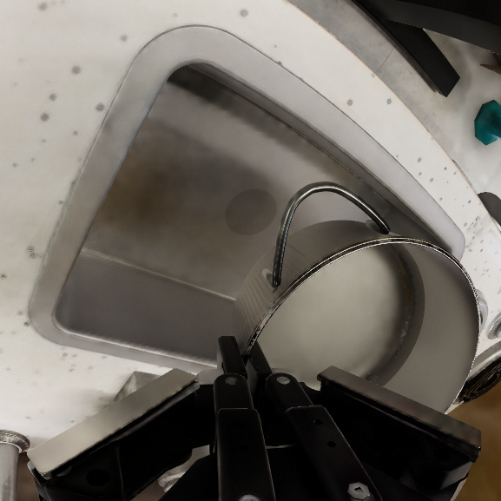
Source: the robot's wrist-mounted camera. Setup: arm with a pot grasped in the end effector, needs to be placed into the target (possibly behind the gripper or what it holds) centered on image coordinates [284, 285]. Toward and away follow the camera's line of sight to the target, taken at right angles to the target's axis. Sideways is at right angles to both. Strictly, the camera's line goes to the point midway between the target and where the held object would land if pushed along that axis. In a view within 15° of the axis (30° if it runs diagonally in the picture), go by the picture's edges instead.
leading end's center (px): (327, 317)
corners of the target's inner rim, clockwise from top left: (183, 49), (455, 255), (314, 387), (46, 328)
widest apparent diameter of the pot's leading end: 176 px
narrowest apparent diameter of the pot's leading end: 146 px
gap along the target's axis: 19.8 mm
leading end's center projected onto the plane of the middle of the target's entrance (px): (314, 294)
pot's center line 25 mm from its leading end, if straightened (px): (344, 351)

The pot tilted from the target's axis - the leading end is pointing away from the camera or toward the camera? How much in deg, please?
away, 21 degrees

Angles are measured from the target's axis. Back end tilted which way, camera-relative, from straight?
Toward the camera.

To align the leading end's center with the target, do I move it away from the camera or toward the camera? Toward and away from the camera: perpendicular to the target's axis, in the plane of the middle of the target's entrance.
toward

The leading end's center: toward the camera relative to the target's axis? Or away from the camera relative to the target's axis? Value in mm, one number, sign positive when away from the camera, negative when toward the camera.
20.9

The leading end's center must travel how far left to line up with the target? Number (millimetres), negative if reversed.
13.5

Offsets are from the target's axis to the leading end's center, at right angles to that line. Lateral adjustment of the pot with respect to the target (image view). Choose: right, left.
Left
